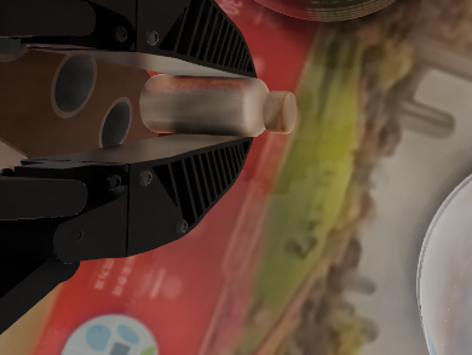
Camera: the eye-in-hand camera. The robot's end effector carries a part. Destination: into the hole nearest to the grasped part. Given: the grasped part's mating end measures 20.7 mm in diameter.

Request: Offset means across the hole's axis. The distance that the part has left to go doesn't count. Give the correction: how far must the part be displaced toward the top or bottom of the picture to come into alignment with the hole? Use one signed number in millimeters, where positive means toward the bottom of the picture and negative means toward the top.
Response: -0.6 mm

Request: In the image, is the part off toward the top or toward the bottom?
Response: Bottom

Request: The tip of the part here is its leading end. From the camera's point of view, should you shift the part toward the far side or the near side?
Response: The far side

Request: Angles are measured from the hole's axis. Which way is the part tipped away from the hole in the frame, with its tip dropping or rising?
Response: dropping

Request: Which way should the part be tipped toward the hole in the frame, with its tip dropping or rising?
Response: rising

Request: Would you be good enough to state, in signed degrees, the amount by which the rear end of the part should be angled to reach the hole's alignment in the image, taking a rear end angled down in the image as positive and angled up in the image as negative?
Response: +10°

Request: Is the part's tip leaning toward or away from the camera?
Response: It's leaning away from the camera.

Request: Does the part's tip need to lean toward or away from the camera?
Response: It needs to lean toward the camera.
